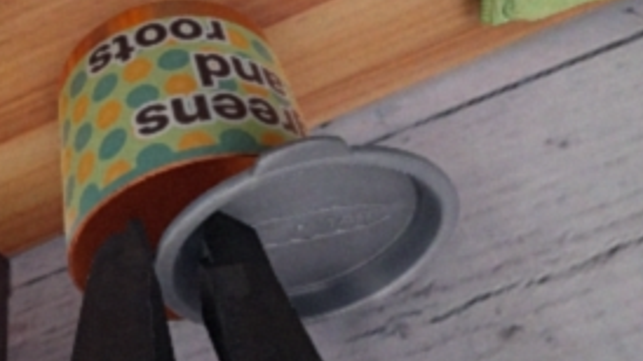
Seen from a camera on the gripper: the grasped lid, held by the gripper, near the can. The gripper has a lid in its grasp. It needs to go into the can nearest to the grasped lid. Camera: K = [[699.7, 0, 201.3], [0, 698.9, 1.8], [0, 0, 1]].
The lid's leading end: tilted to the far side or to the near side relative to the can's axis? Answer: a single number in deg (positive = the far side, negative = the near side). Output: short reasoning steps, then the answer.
Leading end at [300, 226]
10 mm back along its center line: [313, 268]
If it were straight, that would be at [314, 267]
The difference has a component of 0.5 px to the far side
At about 2.52 px/mm, that's 0.5 / 2.52 = 0.2 mm
Its back end leans asin(0.2 / 10) = 1° that way, so its leading end points to the near side
=> -1
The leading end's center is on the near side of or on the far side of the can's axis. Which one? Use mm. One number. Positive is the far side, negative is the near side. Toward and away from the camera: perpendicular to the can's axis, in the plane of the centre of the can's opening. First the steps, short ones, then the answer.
Leading end at [300, 226], can at [207, 246]
Gap along the axis ≈ 5.6 mm
Pushed straight in, it lands at [292, 204]
Its miss has a component of 16.7 px to the near side
Scale that way ≈ 2.52 px/mm
Offset = 16.7 / 2.52 = 6.6 mm
=> -6.6
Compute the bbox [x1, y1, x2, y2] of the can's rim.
[72, 157, 334, 318]
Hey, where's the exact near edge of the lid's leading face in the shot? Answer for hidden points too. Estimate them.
[285, 151]
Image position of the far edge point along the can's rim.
[231, 309]
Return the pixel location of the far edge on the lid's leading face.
[311, 285]
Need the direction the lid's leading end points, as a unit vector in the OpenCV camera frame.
[-0.17, -0.63, 0.76]
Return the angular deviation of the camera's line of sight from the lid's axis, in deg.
60°
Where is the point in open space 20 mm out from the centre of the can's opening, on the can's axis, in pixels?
[226, 331]
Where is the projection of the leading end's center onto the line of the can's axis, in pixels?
[212, 268]
